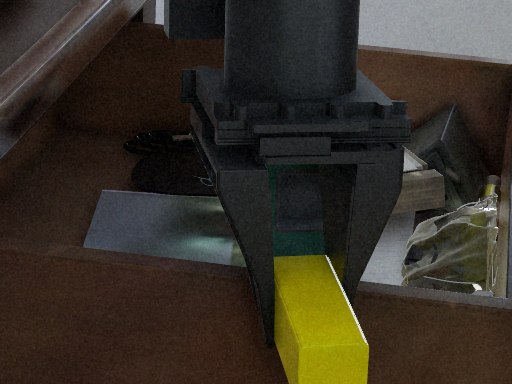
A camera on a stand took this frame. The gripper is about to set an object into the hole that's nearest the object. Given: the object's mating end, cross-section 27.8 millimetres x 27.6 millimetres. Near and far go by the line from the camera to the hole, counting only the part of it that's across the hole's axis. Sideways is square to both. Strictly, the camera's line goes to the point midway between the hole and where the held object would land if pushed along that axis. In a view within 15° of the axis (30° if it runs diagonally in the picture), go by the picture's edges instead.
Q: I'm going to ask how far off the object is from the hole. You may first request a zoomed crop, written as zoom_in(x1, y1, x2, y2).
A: zoom_in(140, 84, 440, 384)
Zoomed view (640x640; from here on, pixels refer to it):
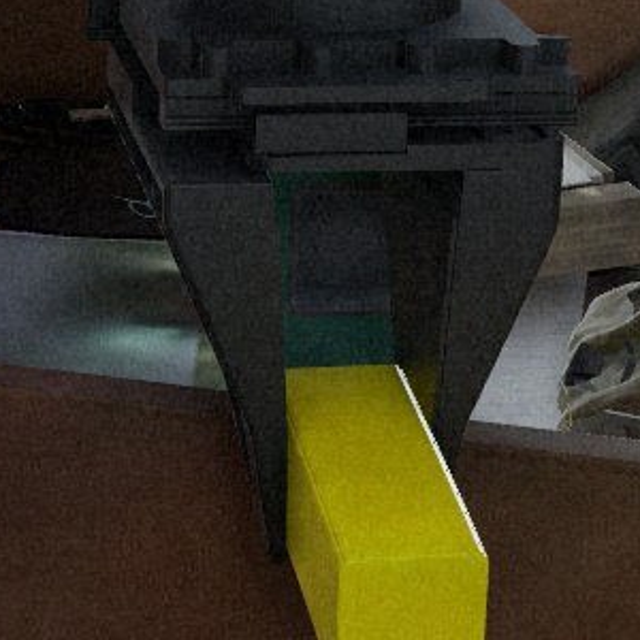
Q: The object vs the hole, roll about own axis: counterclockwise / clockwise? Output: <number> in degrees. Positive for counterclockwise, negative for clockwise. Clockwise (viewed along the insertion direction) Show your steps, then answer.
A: Across its leading end, its midline runs from (265, 430) to (400, 424)
Matched to the hole, that would run from (265, 429) to (400, 425)
So it's rolled about 1° counterclockwise
So: 1
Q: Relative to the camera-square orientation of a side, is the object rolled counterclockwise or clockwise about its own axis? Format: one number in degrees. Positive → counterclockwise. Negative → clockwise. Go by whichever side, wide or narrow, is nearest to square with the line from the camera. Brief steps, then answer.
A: Across its leading end, its midline runs from (265, 430) to (400, 424)
Square to the camera, that would run from (269, 452) to (396, 402)
So it's rolled about 21° clockwise
So: -21
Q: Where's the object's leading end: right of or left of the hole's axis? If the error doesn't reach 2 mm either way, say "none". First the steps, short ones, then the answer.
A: Leading end at (333, 427), hole at (358, 250)
Gap along the axis ≈ 73.9 mm
Pushed straight in, it lands at (279, 282)
Its miss has a component of 85.1 px left
Scale that way ≈ 4.51 px/mm
Offset = 85.1 / 4.51 = 18.9 mm
So: left
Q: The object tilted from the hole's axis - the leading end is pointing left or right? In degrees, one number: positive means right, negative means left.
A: -1
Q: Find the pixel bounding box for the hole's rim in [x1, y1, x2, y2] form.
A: [290, 188, 426, 312]
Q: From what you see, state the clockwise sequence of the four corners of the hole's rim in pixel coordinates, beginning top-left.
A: (296, 190), (426, 188), (418, 309), (290, 312)
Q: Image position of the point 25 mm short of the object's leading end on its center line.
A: (355, 481)
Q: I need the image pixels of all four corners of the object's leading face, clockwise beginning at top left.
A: (267, 367), (403, 361), (397, 485), (264, 491)
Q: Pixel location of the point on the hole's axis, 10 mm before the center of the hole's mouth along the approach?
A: (365, 268)
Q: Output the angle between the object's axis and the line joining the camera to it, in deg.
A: 27
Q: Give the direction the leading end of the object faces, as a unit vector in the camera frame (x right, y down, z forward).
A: [-0.15, -0.37, 0.92]
